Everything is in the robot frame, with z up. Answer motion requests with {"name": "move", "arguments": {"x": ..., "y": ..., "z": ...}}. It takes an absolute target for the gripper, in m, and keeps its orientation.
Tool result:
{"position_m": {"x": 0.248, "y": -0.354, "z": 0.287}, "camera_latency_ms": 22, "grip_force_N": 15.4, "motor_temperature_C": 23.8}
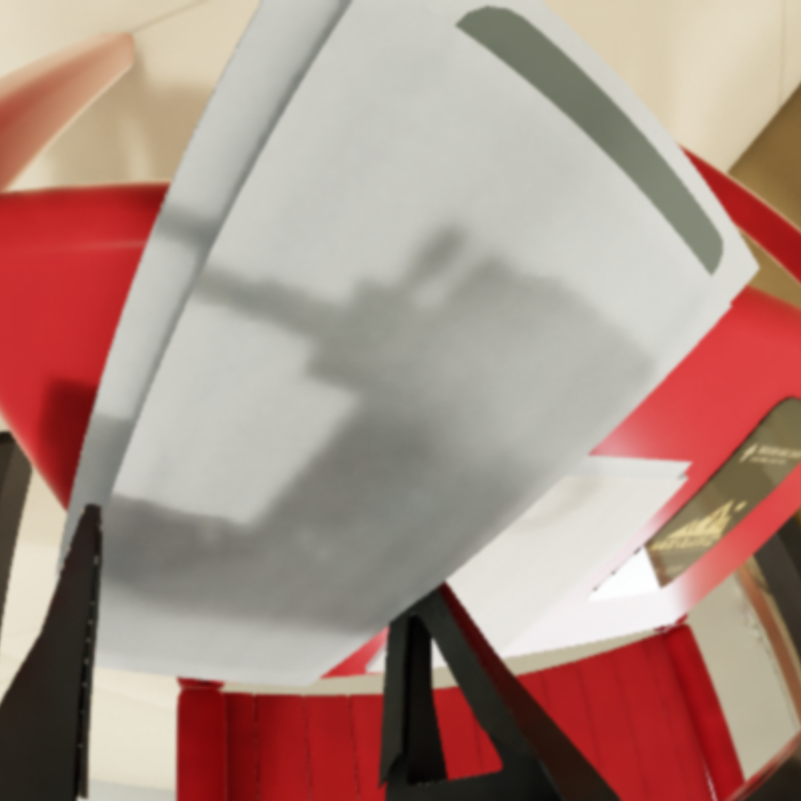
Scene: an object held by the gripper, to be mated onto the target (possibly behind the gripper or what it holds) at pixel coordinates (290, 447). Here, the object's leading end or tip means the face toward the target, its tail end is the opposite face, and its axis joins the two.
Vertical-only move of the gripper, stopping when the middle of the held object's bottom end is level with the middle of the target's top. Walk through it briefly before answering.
Now at {"x": 0.248, "y": -0.354, "z": 0.287}
Move by {"x": 0.000, "y": 0.000, "z": -0.018}
x: 0.248 + 0.000 = 0.248
y: -0.354 + 0.000 = -0.354
z: 0.287 - 0.018 = 0.269
=> {"name": "move", "arguments": {"x": 0.248, "y": -0.354, "z": 0.269}}
